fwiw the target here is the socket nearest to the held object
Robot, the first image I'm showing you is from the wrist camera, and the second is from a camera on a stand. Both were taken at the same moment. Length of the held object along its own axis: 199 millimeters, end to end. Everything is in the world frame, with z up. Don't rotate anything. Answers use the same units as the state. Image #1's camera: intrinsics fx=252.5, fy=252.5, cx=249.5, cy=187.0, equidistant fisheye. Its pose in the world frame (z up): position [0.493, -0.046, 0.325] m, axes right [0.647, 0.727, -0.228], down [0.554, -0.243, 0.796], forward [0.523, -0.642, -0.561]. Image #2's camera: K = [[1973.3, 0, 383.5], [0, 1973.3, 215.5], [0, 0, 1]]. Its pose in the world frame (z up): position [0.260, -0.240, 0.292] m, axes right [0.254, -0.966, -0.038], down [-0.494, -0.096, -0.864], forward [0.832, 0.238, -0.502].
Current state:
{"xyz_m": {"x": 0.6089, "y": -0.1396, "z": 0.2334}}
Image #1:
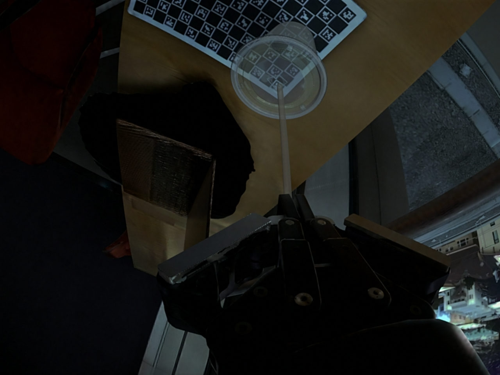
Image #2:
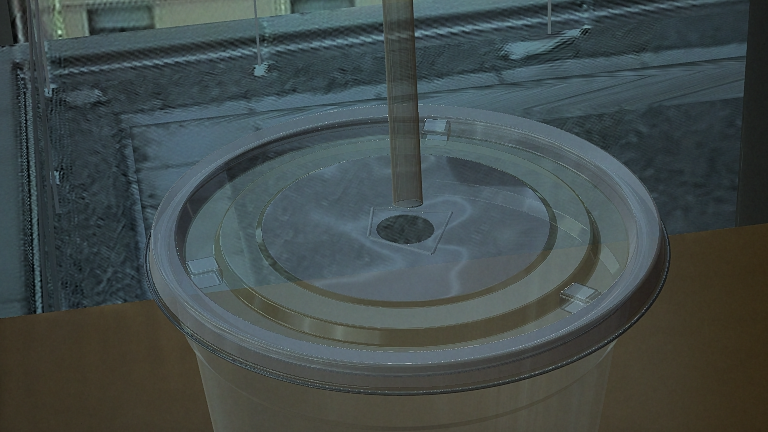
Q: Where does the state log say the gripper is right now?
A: {"x": 0.6089, "y": -0.1396, "z": 0.2334}
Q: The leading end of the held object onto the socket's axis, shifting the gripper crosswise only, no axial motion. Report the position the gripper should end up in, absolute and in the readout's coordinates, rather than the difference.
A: {"x": 0.6052, "y": -0.1415, "z": 0.2334}
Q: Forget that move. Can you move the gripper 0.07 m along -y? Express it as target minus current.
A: {"x": 0.0000, "y": -0.0700, "z": 0.0000}
